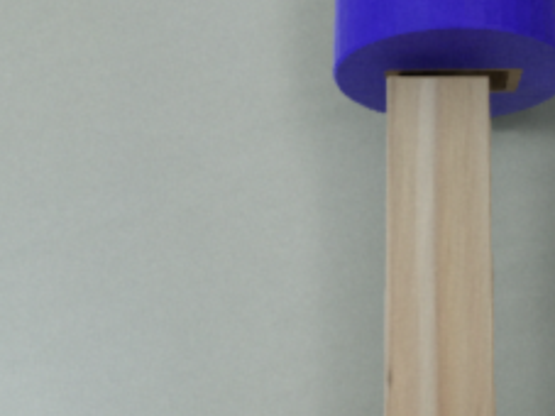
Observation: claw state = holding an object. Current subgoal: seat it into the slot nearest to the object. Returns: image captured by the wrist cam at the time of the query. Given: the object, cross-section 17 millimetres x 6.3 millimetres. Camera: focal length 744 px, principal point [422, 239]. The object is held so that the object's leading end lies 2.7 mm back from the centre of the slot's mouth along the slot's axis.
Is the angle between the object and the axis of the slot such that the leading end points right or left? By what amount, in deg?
0 degrees
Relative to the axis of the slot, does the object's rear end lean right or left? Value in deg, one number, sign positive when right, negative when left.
0
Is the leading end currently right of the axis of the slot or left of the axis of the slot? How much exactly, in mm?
Left, 2.6 mm
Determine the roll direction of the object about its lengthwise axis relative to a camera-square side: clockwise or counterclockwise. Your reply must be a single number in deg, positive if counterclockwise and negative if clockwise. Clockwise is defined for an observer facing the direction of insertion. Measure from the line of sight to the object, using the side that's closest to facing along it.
-1
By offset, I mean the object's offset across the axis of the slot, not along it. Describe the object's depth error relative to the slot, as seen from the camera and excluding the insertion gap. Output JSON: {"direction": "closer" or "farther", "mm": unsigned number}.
{"direction": "closer", "mm": 6.4}
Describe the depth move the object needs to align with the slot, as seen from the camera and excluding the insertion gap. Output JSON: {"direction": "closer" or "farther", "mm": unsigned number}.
{"direction": "farther", "mm": 6.4}
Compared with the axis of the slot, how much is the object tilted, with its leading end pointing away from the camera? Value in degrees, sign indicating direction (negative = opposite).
1
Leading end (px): [438, 82]
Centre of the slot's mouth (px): [452, 81]
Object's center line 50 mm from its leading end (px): [439, 382]
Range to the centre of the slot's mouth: 13.6 cm
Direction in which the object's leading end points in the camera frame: [0.00, -0.98, 0.19]
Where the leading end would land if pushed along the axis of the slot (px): [437, 67]
